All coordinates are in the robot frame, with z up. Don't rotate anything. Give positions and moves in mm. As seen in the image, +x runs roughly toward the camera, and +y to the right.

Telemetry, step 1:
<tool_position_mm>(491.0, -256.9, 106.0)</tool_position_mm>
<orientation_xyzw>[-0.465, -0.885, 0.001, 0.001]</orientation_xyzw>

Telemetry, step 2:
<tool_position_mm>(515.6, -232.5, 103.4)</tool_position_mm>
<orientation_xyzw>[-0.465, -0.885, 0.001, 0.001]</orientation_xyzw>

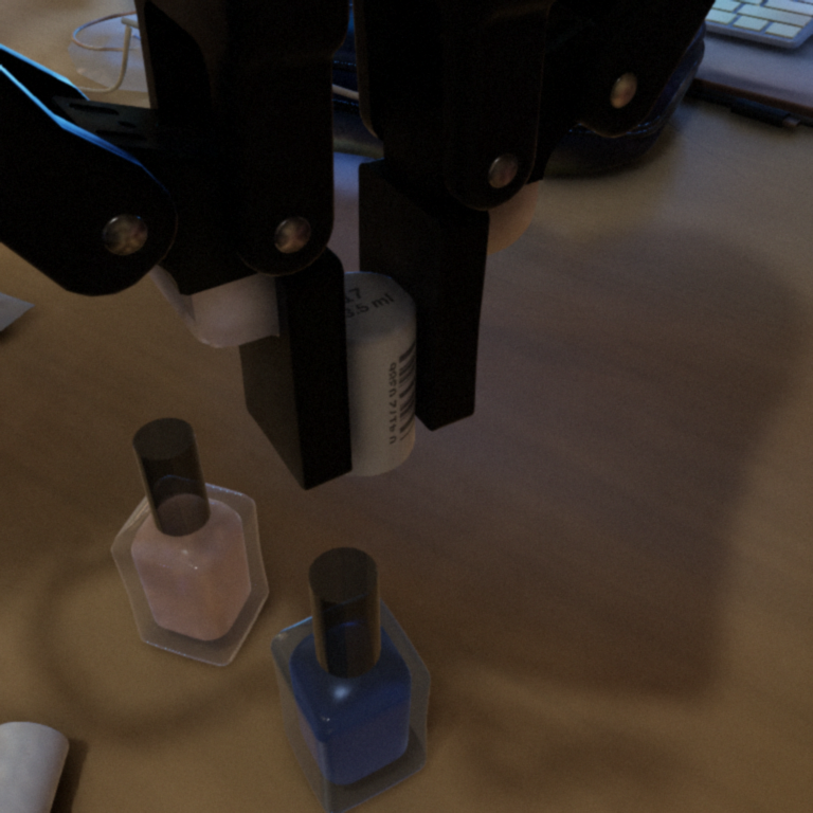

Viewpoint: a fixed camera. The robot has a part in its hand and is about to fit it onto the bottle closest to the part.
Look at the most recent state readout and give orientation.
[-0.465, -0.885, 0.001, 0.001]

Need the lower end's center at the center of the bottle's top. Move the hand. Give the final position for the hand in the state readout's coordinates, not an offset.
(518.9, -236.5, 71.3)
